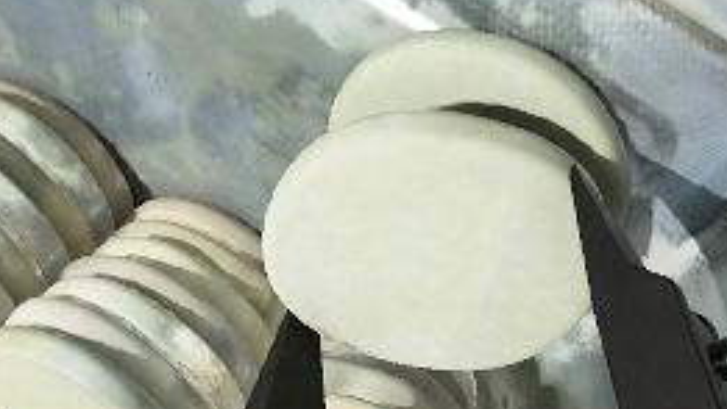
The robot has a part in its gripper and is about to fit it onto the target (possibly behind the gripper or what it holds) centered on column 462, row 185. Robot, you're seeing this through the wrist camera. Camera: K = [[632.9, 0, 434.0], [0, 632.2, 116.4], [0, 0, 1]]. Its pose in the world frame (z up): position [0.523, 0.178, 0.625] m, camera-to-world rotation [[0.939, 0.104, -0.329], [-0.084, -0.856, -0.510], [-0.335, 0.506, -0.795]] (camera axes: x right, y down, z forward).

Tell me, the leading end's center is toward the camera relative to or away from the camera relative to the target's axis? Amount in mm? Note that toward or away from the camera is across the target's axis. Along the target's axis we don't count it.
away, 5.4 mm
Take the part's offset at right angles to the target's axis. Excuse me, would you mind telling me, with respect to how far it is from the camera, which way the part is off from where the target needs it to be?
Too far from the camera
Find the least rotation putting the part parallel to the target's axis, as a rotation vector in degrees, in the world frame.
[-3, -16, 0]
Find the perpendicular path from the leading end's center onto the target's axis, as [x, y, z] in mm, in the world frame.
[1.9, 5.0, 0.0]
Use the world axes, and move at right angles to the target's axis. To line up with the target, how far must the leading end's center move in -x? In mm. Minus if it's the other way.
-1.9
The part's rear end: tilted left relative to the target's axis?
no
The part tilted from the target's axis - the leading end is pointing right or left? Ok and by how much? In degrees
left, 15.4°
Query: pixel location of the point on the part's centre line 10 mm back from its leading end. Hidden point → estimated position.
[433, 274]
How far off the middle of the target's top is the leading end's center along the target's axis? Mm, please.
14.8 mm
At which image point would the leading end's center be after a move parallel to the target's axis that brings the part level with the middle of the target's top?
[456, 201]
